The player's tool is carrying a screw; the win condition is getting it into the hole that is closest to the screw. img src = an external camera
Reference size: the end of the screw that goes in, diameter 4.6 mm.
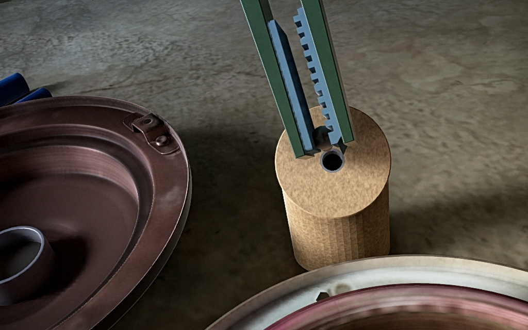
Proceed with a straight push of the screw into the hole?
Not yet. Swing the screw's back end 3° right and 4° down in the image, pivoting on its leading end. Shift the screw 2.0 mm right and 4.3 mm down in the image. Then slide it straight in.
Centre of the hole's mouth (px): (332, 160)
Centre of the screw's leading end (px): (326, 145)
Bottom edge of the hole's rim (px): (332, 170)
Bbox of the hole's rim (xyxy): [322, 150, 342, 170]
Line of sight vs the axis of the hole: 6°
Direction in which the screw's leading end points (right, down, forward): [0.18, 0.17, 0.97]
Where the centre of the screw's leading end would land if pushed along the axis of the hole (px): (326, 149)
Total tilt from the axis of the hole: 5°
